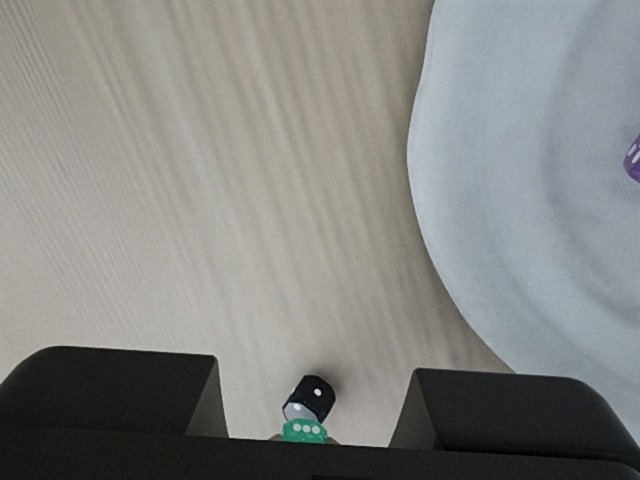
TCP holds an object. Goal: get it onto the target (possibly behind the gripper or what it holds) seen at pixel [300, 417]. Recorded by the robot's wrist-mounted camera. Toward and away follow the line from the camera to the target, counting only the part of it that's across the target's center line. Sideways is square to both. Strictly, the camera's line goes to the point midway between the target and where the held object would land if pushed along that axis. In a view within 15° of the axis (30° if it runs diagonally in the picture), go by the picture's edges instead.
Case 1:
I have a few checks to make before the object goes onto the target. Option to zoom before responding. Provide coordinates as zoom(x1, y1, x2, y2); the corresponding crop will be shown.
zoom(250, 360, 370, 480)
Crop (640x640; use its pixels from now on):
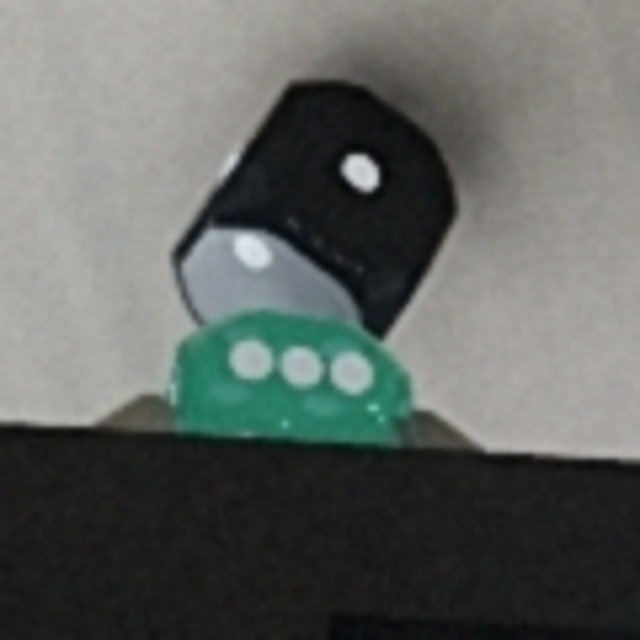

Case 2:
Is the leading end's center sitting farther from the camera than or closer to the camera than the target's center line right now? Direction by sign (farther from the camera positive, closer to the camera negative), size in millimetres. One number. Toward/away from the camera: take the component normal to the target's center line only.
-1.2

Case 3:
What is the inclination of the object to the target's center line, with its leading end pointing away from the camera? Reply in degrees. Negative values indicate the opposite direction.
-2.4
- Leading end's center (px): (285, 370)
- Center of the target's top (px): (270, 305)
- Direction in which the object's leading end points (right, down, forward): [0.03, -0.59, 0.81]
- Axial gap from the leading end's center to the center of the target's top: 4.4 mm
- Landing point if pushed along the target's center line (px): (314, 319)
